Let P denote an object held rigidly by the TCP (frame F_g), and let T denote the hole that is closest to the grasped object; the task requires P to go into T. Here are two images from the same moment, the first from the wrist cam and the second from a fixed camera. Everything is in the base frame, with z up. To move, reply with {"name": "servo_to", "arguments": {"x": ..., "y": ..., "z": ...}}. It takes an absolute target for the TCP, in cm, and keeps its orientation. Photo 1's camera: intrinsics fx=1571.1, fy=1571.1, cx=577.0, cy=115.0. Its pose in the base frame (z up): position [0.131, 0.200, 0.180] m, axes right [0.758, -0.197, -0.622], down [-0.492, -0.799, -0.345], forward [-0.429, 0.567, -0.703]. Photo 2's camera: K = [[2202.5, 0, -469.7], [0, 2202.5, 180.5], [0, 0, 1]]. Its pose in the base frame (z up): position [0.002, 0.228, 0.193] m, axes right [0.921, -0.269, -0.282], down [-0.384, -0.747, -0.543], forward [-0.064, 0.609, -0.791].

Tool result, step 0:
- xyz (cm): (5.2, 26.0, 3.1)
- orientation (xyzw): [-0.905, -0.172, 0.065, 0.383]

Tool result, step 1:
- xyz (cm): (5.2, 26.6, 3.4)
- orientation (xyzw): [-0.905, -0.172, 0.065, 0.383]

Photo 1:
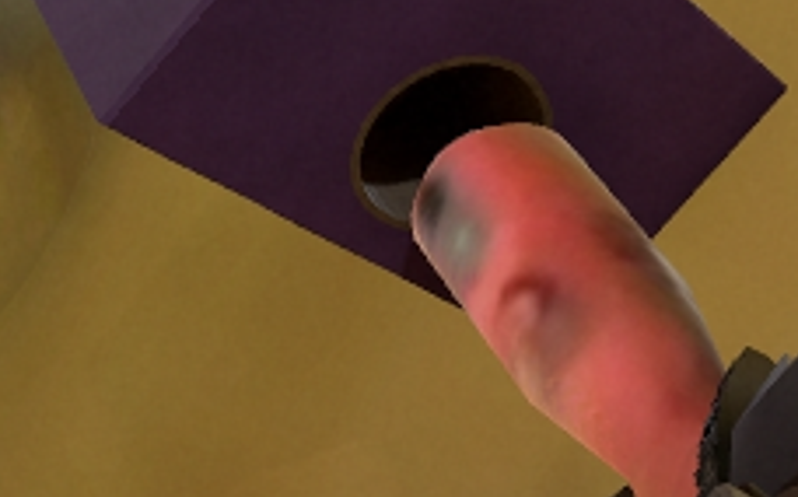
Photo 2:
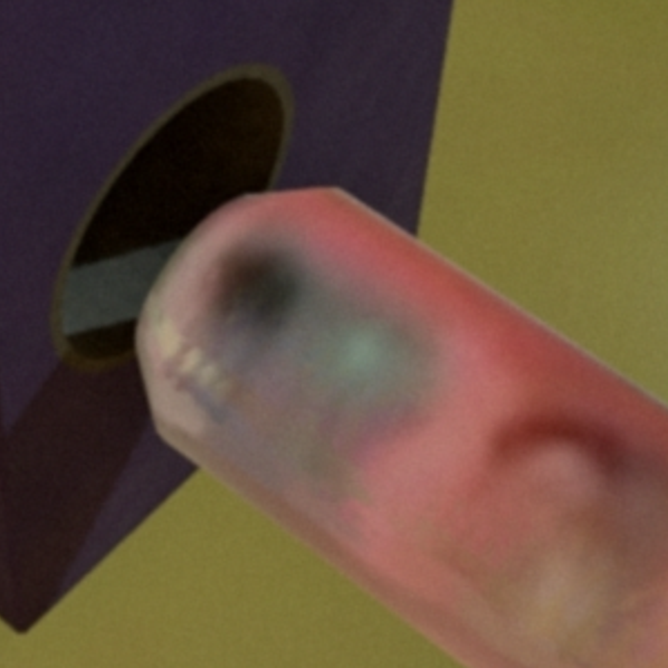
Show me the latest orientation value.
[-0.905, -0.172, 0.065, 0.383]
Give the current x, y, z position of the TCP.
(5.2, 26.6, 3.4)
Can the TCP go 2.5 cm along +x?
{"name": "servo_to", "arguments": {"x": 7.7, "y": 26.6, "z": 3.4}}
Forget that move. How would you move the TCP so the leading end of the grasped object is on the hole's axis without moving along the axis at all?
{"name": "servo_to", "arguments": {"x": 5.3, "y": 26.6, "z": 3.8}}
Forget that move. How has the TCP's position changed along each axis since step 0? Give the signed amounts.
(0.0, 0.6, 0.3)
